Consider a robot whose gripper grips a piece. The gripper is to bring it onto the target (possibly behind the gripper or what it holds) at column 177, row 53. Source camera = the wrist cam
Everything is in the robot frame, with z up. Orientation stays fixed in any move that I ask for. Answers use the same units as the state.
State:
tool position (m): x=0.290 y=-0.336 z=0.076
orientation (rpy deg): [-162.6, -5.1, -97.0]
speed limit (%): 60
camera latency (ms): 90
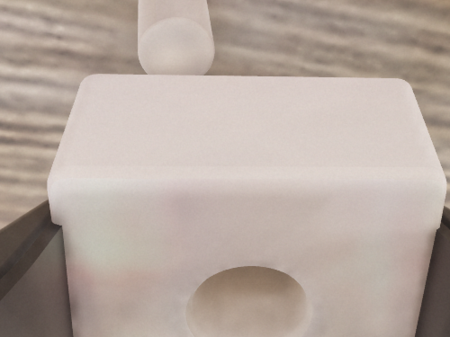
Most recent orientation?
[-162.6, -5.1, -97.0]
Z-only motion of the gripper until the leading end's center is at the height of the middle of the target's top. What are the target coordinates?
x=0.290 y=-0.336 z=0.057
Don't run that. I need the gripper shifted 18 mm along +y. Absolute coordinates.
x=0.290 y=-0.318 z=0.076
